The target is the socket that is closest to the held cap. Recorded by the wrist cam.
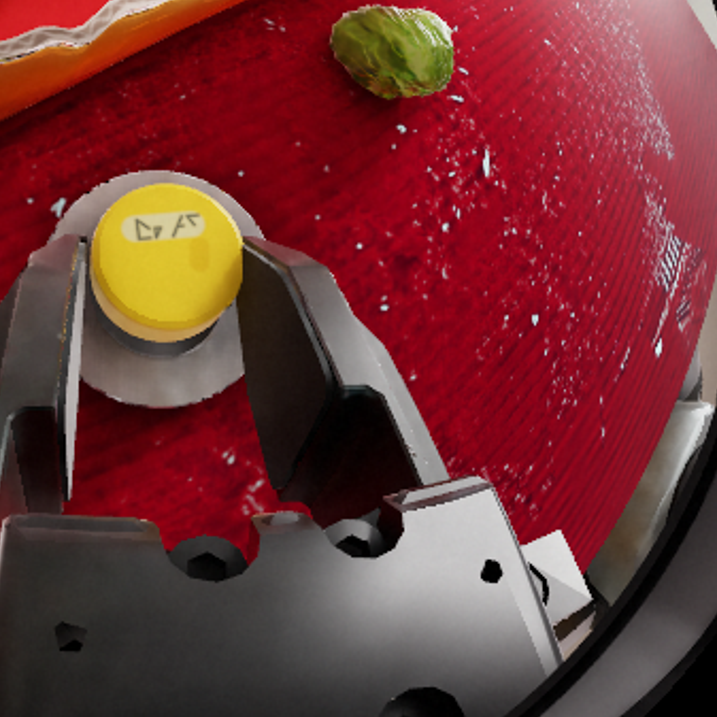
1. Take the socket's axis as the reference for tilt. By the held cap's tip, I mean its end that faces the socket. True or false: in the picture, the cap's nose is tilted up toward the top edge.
False
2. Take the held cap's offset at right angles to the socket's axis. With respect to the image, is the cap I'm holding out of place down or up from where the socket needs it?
up
